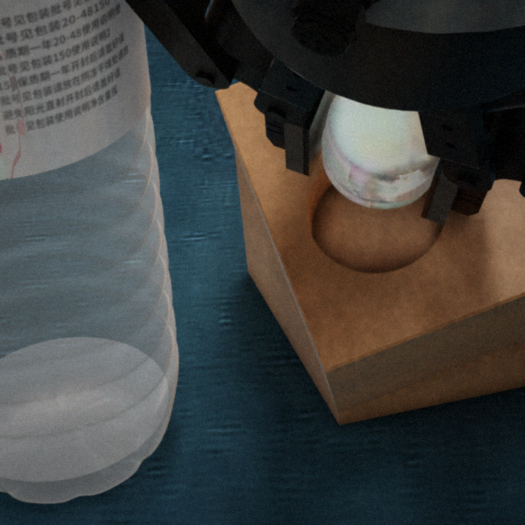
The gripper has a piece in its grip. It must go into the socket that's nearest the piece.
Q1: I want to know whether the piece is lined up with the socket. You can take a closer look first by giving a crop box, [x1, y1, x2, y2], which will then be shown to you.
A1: [220, 60, 500, 340]
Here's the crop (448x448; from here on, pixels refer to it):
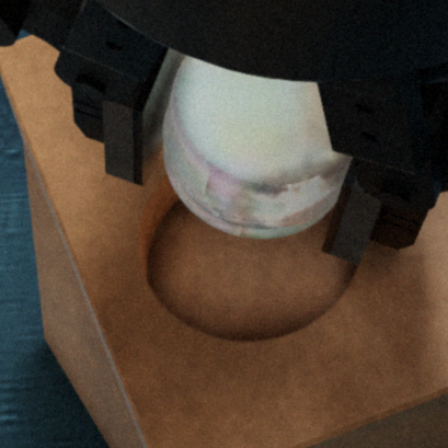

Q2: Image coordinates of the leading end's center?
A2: [256, 153]

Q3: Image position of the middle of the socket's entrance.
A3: [249, 237]

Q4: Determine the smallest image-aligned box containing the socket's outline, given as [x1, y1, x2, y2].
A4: [139, 138, 361, 340]

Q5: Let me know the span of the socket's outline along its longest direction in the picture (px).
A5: 224 px

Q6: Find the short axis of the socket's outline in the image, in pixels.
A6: 202 px

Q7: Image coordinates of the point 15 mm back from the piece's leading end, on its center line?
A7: [266, 110]

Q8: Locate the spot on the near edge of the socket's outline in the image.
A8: [266, 339]

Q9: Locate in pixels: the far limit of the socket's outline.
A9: [232, 139]

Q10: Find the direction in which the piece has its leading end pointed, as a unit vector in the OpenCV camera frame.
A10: [-0.04, 0.39, 0.92]

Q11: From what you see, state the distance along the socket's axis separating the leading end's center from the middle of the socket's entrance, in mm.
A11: 13.8 mm

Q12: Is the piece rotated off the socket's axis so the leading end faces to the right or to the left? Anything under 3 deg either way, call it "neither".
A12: Left

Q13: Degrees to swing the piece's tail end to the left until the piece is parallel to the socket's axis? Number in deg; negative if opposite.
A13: 11

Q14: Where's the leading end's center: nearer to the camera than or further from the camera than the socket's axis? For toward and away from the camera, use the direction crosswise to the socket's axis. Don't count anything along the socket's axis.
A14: Further

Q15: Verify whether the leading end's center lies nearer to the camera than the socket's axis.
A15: No

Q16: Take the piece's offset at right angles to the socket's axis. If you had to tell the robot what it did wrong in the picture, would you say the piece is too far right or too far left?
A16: I'd say it's too far right.

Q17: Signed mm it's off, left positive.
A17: -3.5 mm

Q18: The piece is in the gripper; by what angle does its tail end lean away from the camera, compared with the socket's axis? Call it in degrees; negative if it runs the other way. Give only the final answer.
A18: -3

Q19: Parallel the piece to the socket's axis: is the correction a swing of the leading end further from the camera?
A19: No
